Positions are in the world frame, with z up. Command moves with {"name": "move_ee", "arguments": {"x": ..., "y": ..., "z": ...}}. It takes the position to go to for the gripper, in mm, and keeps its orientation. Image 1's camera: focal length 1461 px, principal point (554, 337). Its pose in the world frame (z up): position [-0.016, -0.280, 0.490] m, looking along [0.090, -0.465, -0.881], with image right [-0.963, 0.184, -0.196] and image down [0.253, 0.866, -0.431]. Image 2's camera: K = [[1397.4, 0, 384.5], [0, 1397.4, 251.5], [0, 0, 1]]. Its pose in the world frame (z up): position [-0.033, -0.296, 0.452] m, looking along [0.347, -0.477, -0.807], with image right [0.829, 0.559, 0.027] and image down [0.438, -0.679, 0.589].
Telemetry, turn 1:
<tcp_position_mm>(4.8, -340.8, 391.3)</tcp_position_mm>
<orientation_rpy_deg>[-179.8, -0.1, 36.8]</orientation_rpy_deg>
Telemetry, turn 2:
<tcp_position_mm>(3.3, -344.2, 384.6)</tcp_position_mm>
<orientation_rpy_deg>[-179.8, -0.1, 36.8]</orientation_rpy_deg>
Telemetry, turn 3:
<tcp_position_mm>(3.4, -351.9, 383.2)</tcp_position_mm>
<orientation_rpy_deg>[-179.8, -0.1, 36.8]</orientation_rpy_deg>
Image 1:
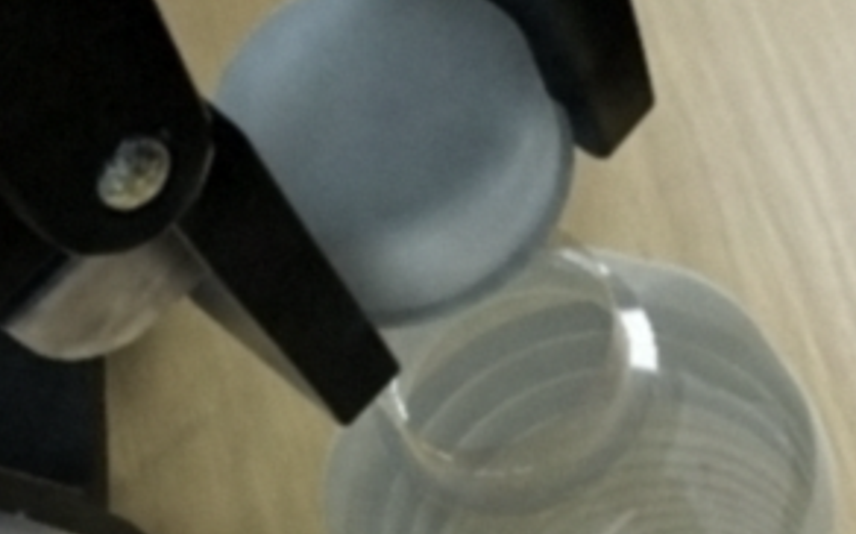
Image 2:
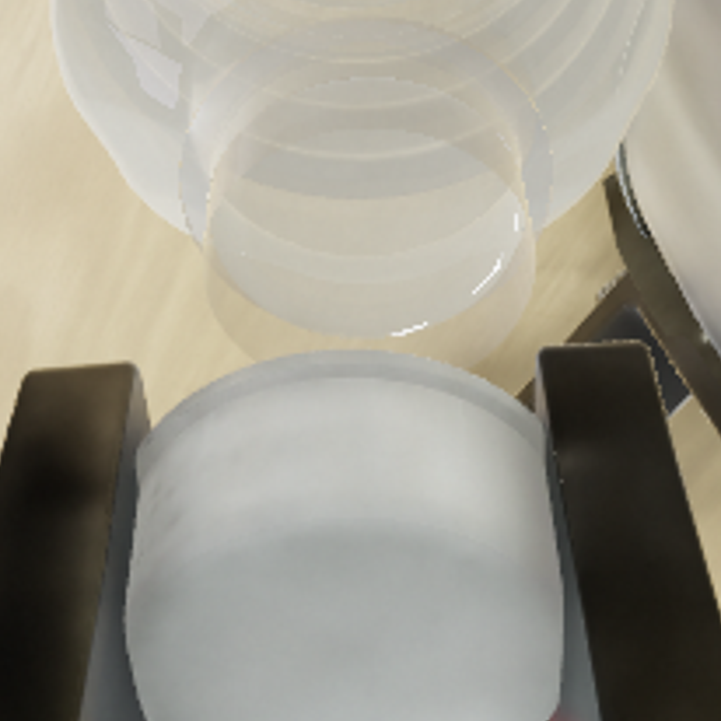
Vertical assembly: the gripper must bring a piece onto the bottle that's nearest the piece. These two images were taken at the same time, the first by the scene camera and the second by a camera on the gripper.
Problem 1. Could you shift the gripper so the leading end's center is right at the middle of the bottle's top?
{"name": "move_ee", "arguments": {"x": 2.3, "y": -347.4, "z": 355.0}}
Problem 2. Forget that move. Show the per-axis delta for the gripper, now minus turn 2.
(0.1, -7.7, -1.4)
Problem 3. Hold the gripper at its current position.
{"name": "move_ee", "arguments": {"x": 3.4, "y": -351.9, "z": 383.2}}
